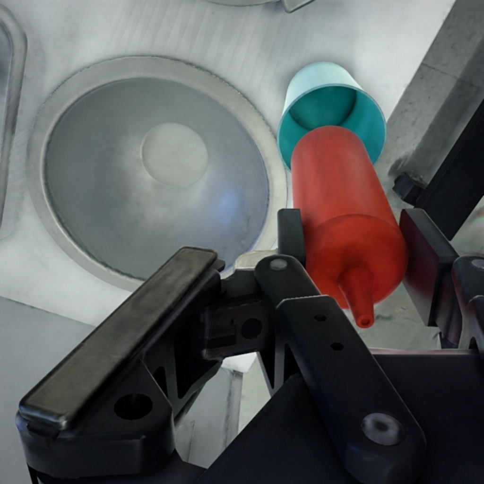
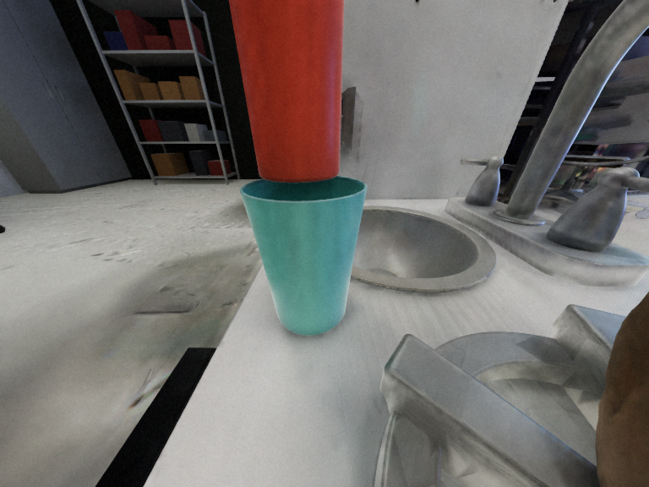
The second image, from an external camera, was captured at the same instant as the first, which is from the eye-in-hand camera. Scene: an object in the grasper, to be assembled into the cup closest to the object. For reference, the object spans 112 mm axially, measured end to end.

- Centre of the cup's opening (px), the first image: [331, 138]
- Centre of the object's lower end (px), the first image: [328, 160]
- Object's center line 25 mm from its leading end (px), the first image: [333, 184]
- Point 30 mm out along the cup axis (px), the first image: [337, 164]
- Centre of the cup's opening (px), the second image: [305, 184]
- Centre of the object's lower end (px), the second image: [300, 175]
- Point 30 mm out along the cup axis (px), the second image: [299, 88]
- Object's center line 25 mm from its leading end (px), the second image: [295, 106]
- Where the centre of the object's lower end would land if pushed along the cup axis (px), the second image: [300, 179]
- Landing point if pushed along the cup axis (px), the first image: [328, 159]
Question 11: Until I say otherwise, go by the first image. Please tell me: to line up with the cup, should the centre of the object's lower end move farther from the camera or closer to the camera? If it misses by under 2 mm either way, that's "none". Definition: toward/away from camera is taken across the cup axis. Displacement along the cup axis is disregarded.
Closer
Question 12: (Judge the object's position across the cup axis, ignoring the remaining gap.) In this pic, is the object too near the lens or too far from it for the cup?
Too far
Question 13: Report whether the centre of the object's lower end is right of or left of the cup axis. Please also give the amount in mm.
3.4 mm left
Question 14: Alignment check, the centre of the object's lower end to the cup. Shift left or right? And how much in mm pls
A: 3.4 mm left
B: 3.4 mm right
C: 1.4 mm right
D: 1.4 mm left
B
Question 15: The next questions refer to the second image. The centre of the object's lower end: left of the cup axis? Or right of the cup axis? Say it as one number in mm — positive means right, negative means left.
-1.8
